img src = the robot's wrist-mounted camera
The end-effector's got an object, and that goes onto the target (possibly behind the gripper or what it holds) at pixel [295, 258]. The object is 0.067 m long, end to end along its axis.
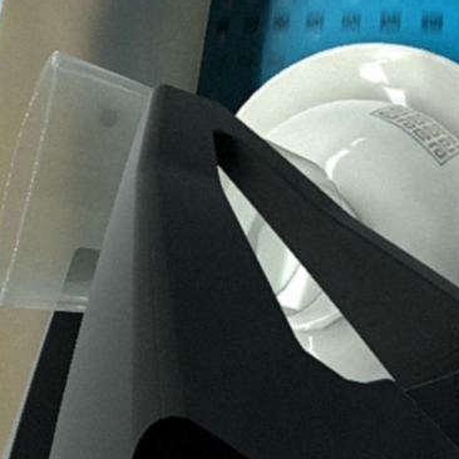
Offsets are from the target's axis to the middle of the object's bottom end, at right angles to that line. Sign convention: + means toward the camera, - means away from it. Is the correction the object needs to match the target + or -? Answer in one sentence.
The correction is -.
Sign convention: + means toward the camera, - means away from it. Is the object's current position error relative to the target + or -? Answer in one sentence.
The error is +.
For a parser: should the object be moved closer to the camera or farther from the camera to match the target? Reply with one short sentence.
It should be moved farther from the camera.
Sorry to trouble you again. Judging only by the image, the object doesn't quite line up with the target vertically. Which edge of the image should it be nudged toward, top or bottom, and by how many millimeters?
Bottom, 5.5 mm
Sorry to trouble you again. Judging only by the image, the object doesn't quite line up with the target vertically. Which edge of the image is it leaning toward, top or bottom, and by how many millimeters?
Top, 5.5 mm
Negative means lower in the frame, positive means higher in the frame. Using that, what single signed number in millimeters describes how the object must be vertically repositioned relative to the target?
-5.5 mm
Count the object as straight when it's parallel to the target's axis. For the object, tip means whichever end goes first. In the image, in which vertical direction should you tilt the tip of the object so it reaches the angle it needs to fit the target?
Up
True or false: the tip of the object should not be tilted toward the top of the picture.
False
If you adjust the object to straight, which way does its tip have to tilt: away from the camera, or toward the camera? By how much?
Away from the camera, 15.2 degrees
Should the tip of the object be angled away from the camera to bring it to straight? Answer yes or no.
yes
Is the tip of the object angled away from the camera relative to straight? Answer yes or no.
no
